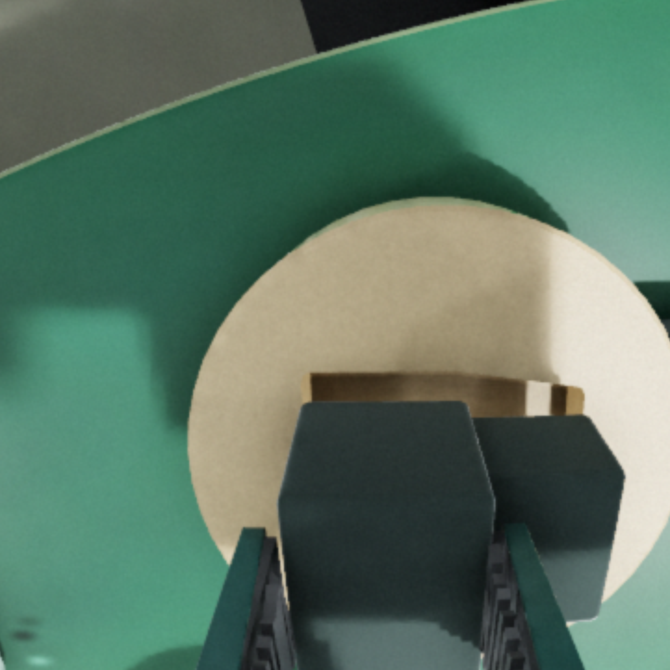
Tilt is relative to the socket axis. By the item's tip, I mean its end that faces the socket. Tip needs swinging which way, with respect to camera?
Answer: Away from the camera.
